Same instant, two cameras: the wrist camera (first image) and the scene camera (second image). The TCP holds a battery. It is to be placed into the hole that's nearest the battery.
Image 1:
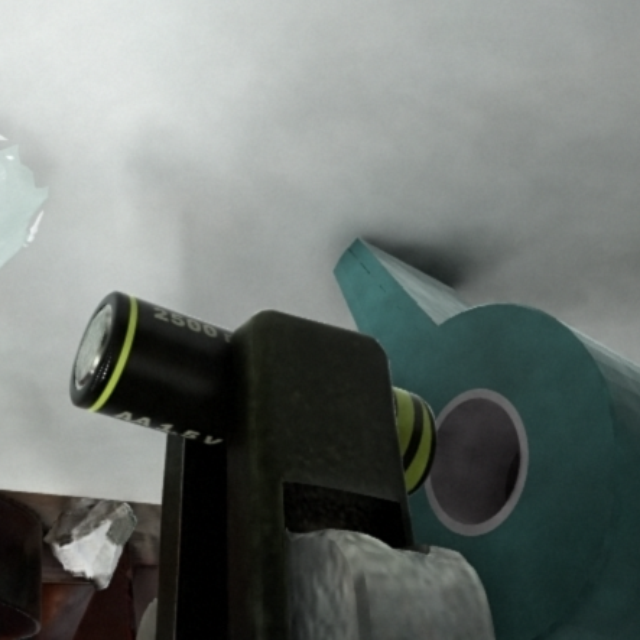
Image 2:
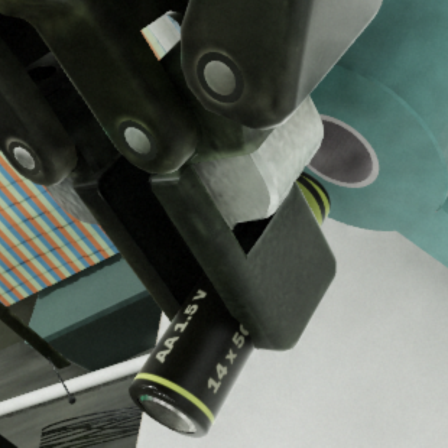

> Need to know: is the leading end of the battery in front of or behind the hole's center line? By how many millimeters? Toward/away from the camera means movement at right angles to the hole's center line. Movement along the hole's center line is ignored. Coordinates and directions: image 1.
in front, 0.7 mm

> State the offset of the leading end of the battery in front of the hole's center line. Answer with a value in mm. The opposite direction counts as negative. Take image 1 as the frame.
+0.7

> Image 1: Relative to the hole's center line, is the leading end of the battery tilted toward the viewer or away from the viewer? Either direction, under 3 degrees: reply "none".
toward

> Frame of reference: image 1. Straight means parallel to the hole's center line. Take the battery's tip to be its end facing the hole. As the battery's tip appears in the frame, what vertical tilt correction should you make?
Tip tilted down

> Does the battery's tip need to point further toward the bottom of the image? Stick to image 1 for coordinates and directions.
Yes

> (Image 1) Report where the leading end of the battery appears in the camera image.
(414, 448)

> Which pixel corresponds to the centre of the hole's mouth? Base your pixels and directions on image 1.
(472, 458)

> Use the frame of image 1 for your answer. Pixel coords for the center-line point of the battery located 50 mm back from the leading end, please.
(96, 346)

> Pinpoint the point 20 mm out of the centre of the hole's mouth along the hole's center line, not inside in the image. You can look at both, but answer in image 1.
(375, 417)

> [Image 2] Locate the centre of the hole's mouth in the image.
(332, 152)

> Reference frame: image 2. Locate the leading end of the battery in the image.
(301, 187)

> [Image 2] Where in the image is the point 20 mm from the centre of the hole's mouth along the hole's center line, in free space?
(286, 222)

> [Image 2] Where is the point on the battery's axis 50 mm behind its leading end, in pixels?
(168, 411)

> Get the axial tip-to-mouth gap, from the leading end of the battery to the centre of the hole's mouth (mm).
12.3 mm

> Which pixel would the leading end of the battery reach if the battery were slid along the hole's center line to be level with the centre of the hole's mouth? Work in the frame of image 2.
(330, 145)

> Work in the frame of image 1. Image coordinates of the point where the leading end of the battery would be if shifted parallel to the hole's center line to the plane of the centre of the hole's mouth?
(472, 472)
